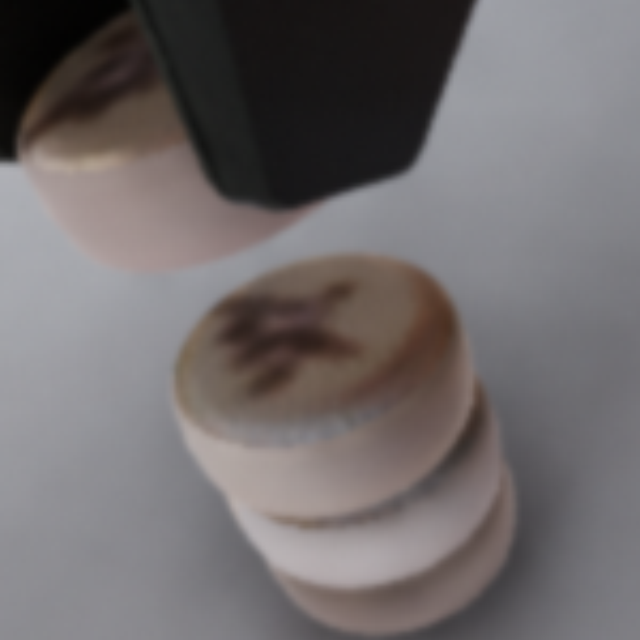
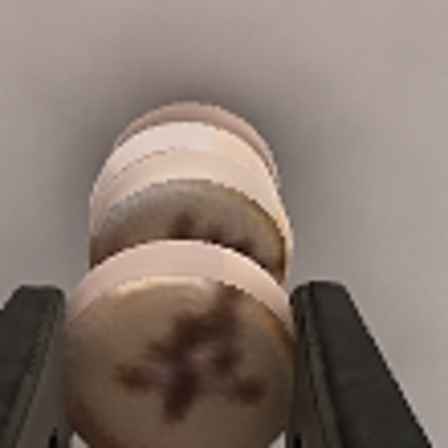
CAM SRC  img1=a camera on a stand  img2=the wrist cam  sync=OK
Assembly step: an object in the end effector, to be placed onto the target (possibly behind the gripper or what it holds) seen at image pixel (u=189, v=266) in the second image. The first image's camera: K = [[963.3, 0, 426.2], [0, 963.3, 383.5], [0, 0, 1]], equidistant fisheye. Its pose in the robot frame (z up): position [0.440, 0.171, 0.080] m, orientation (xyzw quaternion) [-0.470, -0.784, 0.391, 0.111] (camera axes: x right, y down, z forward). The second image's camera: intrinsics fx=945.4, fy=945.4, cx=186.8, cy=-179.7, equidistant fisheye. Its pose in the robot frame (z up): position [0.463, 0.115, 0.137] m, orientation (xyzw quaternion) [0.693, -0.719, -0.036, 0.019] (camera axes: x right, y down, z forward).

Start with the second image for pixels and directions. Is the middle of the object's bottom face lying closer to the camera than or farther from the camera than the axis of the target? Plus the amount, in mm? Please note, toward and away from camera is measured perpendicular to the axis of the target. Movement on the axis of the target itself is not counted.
Closer, 1.5 mm
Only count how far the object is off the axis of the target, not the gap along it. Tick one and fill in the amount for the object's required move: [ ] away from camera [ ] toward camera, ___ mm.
Away from camera, 1.5 mm
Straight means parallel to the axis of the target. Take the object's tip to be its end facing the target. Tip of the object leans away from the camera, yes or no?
Yes
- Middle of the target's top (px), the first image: (306, 334)
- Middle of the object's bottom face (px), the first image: (231, 157)
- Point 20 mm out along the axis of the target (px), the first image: (235, 133)
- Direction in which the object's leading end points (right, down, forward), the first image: [0.28, 0.62, 0.73]
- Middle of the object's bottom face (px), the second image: (179, 341)
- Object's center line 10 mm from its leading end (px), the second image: (177, 385)
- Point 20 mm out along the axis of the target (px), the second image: (185, 357)
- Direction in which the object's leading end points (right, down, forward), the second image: [0.01, 0.06, 1.00]
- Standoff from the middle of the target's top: 18.9 mm
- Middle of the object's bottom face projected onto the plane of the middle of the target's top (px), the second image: (183, 256)
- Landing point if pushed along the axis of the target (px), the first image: (301, 348)
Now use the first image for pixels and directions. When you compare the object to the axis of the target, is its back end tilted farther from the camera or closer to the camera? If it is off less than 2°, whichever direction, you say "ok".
Closer
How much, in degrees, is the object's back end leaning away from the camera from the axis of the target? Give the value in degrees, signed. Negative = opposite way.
-4
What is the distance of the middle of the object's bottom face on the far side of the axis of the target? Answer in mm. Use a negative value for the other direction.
-1.5
